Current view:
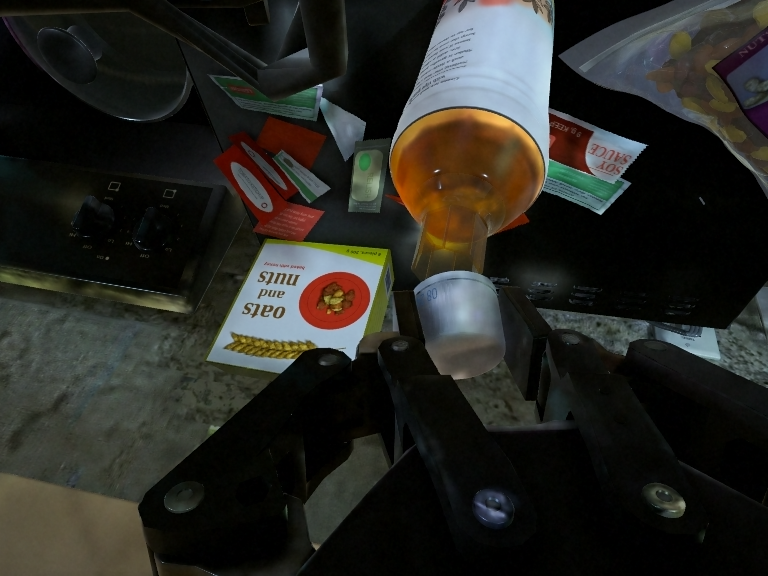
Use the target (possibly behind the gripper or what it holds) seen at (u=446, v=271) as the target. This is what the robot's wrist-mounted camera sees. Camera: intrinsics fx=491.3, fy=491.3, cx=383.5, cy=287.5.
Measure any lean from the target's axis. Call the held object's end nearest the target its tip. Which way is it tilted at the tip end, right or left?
left
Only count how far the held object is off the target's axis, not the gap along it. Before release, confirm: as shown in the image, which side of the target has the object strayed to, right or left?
Right
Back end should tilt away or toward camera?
away
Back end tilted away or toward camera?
toward
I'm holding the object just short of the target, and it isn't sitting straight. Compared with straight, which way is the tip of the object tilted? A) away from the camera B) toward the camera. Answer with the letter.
A
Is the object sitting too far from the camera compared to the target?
Yes
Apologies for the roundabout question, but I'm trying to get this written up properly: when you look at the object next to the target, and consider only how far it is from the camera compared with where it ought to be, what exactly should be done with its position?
Move it closer to the camera
